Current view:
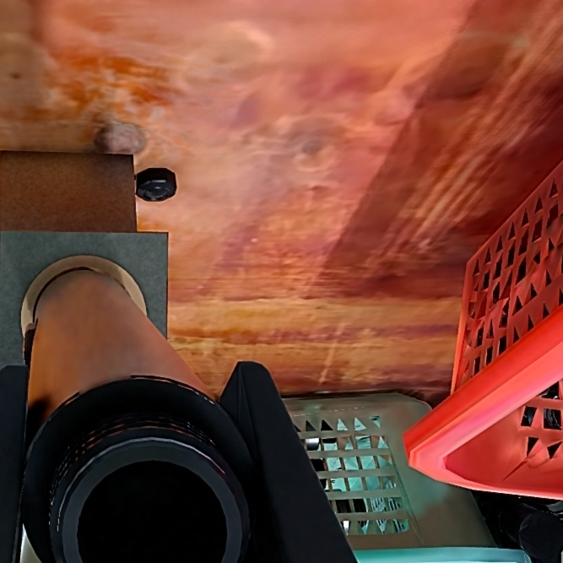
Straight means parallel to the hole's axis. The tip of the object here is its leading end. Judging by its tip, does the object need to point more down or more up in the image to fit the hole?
down
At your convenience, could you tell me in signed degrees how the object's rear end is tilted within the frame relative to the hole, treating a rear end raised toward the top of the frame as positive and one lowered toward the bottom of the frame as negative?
-4°
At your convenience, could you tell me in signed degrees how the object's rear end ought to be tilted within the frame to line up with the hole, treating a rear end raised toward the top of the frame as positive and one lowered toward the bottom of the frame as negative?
+4°
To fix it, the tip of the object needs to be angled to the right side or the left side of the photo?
It needs to be angled to the left side.
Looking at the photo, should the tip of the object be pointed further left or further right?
It should be pointed further left.
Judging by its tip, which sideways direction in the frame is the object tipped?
Right
